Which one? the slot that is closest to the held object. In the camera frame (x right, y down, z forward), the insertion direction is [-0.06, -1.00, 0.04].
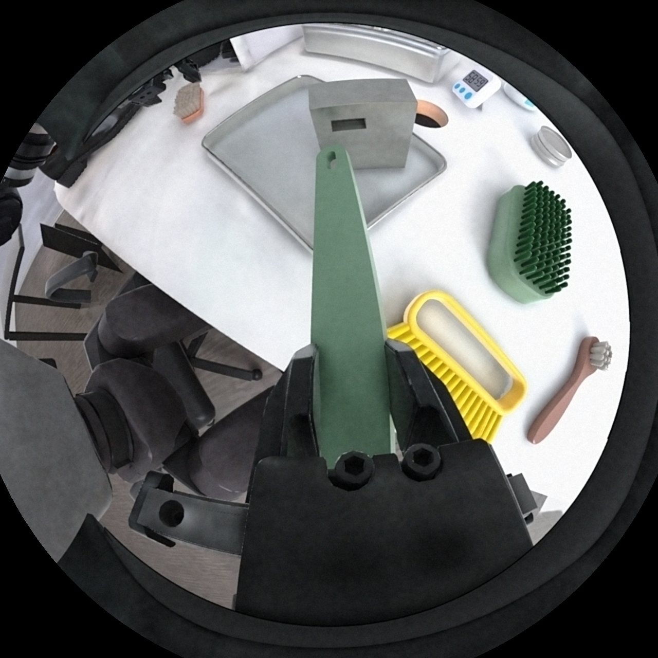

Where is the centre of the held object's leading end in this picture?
x=331, y=149
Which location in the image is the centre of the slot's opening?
x=348, y=124
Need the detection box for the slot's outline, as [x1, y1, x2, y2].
[330, 117, 366, 131]
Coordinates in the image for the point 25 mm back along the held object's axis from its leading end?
x=333, y=169
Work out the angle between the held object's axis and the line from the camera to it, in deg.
34
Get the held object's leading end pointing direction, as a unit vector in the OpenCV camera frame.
[-0.05, -0.96, 0.26]
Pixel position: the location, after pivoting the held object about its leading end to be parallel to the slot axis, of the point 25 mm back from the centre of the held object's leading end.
x=334, y=175
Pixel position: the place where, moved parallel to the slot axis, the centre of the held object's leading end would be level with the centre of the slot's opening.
x=329, y=130
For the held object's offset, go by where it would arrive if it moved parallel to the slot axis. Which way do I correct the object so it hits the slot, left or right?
right
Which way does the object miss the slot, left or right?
left
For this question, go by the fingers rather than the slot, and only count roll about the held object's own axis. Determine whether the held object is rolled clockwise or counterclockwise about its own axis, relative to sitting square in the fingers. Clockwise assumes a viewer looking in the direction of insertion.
counterclockwise
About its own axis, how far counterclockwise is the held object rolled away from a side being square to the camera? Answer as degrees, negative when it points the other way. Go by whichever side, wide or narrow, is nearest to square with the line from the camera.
19
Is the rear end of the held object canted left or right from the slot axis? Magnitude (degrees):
1° right
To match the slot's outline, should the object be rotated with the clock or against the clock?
with
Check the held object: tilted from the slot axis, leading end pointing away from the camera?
yes
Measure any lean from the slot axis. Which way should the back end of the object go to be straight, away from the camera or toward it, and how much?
Away from the camera, 13 degrees.
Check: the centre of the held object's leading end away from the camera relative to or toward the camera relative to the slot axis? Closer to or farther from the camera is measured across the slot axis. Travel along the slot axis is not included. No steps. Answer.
away
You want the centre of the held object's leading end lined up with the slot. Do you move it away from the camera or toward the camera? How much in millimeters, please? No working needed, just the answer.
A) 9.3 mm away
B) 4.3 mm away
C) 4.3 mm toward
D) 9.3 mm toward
C
